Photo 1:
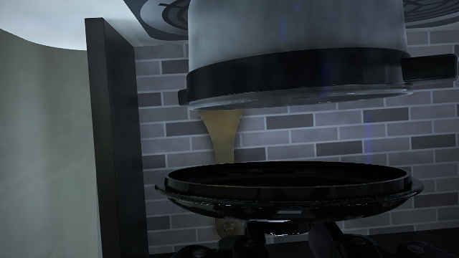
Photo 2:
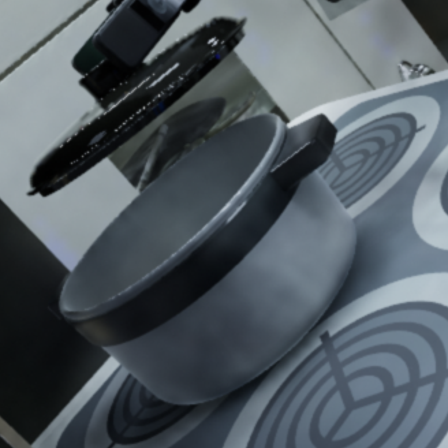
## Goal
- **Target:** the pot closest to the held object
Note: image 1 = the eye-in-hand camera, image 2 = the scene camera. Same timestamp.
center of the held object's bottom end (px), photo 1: (280, 170)
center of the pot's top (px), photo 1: (293, 103)
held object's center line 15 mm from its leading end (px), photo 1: (281, 200)
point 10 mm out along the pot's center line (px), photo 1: (294, 120)
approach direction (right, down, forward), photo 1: [-0.07, -1.00, -0.03]
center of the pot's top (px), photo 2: (167, 207)
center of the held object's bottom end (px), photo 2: (144, 112)
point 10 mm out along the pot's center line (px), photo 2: (152, 190)
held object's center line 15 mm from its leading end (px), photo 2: (122, 85)
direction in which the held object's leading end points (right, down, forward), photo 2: [0.61, 0.77, 0.18]
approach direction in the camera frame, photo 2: [0.63, 0.74, 0.24]
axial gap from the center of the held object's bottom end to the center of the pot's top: 3.37 cm
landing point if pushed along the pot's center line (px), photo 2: (193, 167)
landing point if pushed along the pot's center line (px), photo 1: (276, 102)
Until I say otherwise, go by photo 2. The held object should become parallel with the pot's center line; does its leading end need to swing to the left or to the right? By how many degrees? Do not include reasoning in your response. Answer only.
2° right
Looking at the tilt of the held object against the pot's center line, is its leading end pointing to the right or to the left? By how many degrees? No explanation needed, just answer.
2° left
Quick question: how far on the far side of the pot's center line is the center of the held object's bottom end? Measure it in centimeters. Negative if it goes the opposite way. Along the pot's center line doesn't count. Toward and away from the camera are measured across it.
2.37
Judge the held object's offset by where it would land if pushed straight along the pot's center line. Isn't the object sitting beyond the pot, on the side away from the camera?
Yes
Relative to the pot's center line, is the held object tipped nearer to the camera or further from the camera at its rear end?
further
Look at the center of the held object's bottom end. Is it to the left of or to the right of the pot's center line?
right
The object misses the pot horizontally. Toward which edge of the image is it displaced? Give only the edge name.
right
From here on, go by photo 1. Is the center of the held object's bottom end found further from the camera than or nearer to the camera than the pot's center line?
nearer
